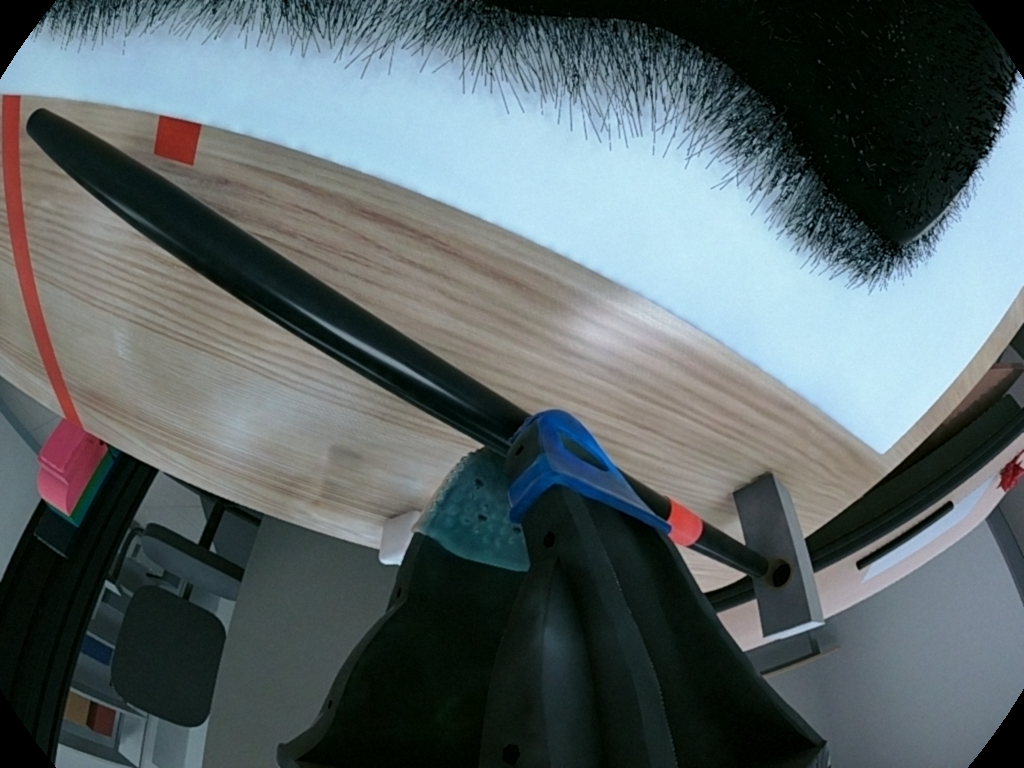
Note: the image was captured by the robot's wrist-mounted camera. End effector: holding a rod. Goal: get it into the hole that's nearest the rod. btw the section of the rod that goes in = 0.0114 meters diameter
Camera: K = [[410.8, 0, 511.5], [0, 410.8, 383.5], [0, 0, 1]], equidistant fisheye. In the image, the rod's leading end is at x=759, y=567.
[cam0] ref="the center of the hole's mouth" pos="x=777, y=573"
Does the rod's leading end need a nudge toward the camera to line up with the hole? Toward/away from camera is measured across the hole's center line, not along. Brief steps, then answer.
Leading end at x=759, y=567, hole at x=777, y=573
Gap along the axis ≈ 4.2 mm
Pushed straight in, it lands at x=761, y=568
Its miss has a component of 15.9 px away from the camera
Scale that way ≈ 1.76 px/mm
Offset = 15.9 / 1.76 = 9.0 mm
Answer: Yes

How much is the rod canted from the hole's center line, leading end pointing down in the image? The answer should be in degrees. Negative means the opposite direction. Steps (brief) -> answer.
Leading end at x=759, y=567
50 mm back along its center line: x=720, y=546
If it were straight, that would be at x=720, y=548
The difference has a component of 1.5 px up in the image
At about 2.55 px/mm, that's 1.5 / 2.55 = 0.6 mm
Its rear end leans asin(0.6 / 50) = 1° that way, so its leading end points down in the image
Answer: 1

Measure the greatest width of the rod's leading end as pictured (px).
23 px

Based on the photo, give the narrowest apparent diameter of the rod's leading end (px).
20 px

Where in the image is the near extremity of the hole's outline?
x=788, y=578

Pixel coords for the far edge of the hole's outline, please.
x=765, y=567

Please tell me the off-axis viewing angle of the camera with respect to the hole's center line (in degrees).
19 deg

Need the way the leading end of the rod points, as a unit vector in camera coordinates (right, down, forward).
[0.75, 0.49, 0.44]

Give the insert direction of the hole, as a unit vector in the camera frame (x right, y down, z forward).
[0.76, 0.48, 0.44]

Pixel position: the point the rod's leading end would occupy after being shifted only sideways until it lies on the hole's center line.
x=774, y=571
